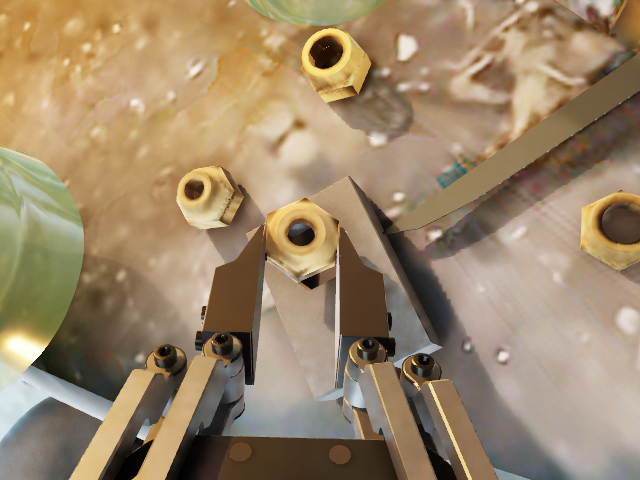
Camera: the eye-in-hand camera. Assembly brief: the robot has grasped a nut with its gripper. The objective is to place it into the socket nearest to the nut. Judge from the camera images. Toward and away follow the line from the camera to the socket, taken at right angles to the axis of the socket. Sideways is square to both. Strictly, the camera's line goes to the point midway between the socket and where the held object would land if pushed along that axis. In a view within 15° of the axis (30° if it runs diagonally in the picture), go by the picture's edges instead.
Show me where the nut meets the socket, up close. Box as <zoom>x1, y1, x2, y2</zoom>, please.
<zoom>240, 180, 390, 330</zoom>
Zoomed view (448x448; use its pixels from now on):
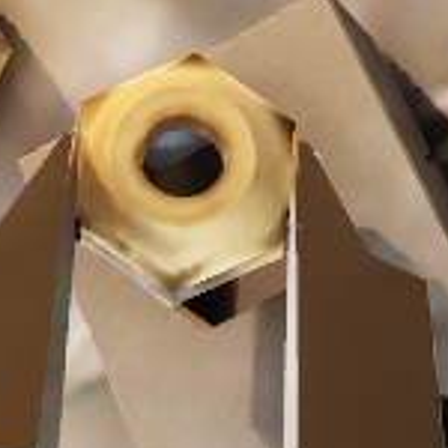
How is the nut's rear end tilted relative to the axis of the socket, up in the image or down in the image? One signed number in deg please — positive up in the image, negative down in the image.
10
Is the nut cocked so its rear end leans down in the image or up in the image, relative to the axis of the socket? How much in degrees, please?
10 deg up
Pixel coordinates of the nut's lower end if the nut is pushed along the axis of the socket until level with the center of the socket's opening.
(214, 209)
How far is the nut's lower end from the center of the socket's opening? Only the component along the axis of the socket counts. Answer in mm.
11.1 mm
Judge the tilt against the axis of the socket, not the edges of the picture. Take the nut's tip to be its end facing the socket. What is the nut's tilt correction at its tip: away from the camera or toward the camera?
The tip needs 18° toward the camera.
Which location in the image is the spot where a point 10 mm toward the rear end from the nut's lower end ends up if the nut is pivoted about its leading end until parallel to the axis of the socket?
(151, 171)
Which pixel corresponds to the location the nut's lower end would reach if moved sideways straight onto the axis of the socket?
(185, 193)
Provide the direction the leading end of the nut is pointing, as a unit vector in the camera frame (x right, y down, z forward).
[-0.03, 0.21, 0.98]
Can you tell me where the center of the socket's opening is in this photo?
(217, 212)
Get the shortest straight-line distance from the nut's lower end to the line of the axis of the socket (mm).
0.5
